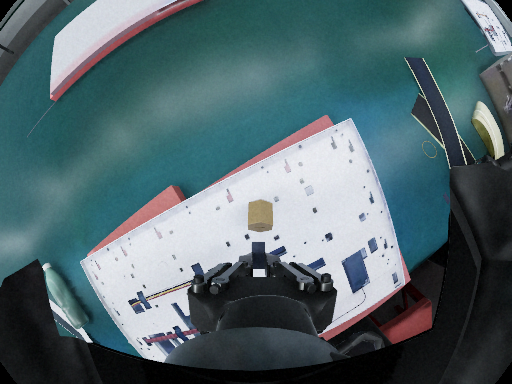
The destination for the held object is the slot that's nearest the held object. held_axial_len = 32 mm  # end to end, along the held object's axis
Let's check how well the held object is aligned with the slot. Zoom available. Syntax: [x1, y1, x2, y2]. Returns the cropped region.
[220, 190, 320, 290]
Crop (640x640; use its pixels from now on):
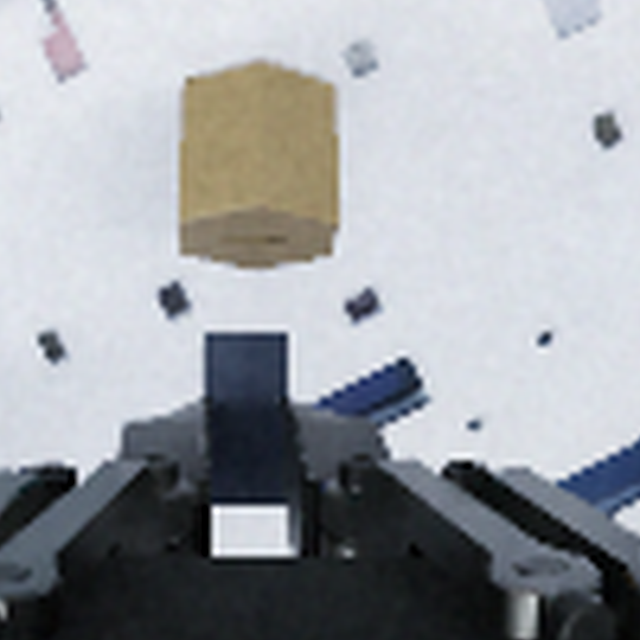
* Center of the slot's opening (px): (257, 240)
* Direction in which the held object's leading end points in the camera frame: [0.01, -0.89, 0.45]
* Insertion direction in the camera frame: [0.01, -0.85, 0.52]
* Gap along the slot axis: 16.8 mm
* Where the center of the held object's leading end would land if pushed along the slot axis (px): (246, 243)
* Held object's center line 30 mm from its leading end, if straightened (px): (244, 495)
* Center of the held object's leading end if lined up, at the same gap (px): (257, 328)

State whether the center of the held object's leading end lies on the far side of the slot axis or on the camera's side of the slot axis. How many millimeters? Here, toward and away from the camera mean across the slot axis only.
Unclear from this view: probably between 7.0 mm to the camera's side and 7.0 mm to the far side. I'd look again from closer, or from another side.

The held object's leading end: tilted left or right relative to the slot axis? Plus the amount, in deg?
0°

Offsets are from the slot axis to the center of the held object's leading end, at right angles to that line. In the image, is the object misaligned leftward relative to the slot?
Yes

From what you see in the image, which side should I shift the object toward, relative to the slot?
The right
